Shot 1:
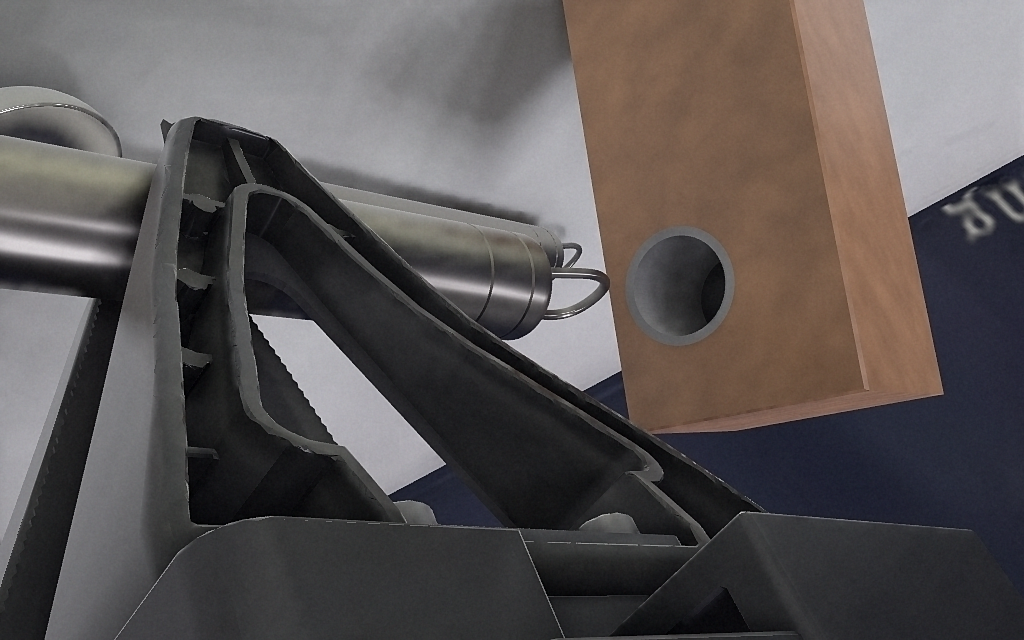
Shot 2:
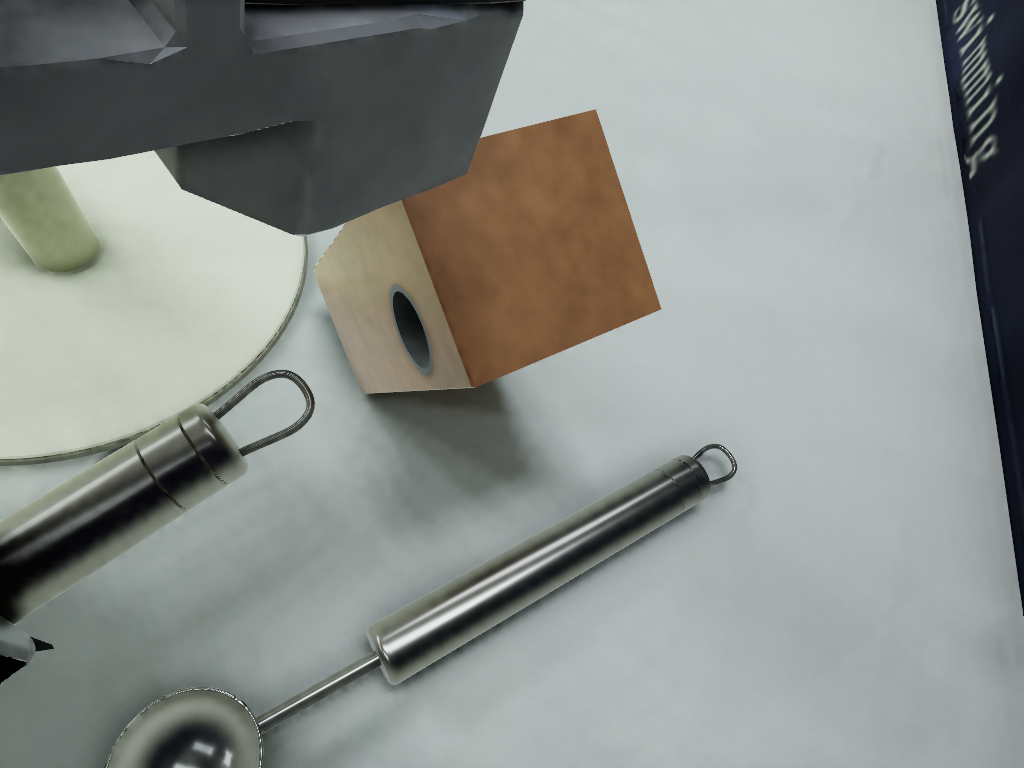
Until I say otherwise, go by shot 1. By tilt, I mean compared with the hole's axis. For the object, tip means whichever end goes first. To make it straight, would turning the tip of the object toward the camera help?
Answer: No
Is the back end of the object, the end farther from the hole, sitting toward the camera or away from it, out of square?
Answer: Away from it
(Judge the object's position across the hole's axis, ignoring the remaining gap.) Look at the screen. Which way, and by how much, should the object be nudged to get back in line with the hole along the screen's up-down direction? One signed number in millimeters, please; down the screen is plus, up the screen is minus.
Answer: -4.3 mm
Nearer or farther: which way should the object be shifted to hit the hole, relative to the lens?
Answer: Nearer
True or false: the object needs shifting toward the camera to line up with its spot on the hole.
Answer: True
